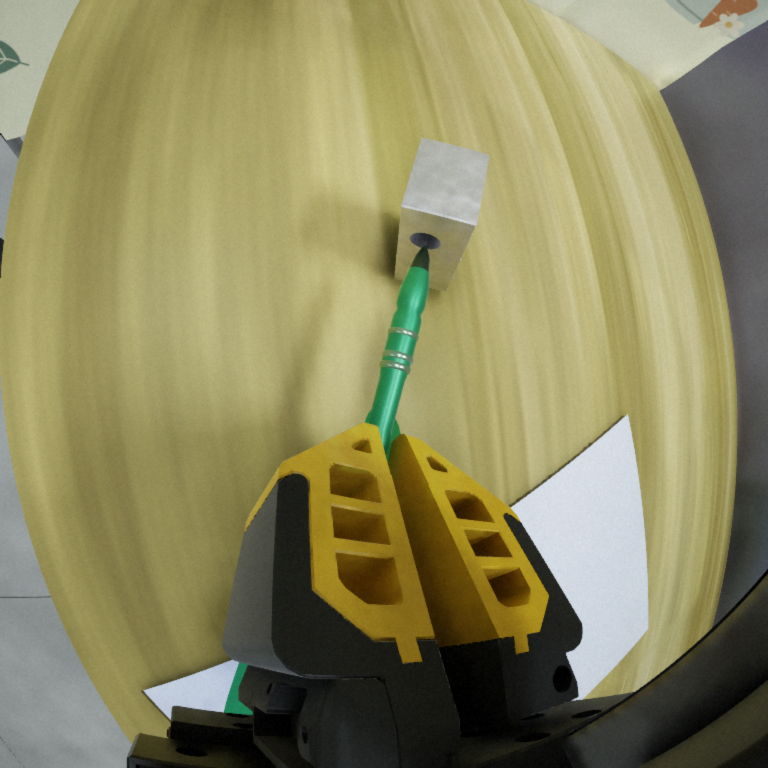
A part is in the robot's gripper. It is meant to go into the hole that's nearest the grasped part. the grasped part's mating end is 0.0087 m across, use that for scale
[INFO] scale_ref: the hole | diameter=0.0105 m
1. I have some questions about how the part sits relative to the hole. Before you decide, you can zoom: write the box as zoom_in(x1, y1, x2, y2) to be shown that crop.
zoom_in(360, 190, 510, 340)
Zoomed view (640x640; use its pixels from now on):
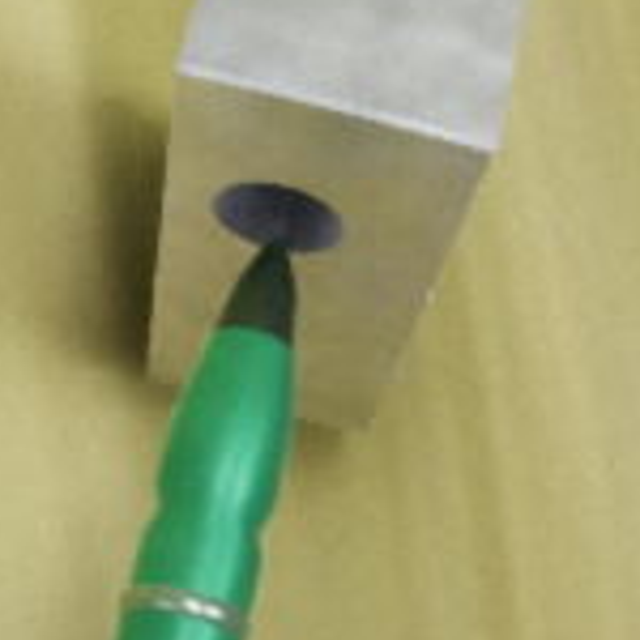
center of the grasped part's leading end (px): (277,245)
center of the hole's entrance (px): (278,219)
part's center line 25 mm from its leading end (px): (200,551)
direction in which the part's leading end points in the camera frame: [0.24, -0.96, 0.14]
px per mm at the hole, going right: 13.0
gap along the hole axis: 4.3 mm
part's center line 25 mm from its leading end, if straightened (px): (199,552)
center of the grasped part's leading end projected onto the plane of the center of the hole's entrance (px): (289,196)
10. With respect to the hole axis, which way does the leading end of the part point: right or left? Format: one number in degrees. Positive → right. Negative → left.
0
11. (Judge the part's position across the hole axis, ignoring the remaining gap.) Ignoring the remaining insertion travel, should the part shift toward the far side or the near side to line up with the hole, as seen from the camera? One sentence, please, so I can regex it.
It should shift toward the far side.
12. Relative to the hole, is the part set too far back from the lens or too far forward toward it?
Too far forward toward the lens, 3.8 mm.
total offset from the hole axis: 3.8 mm
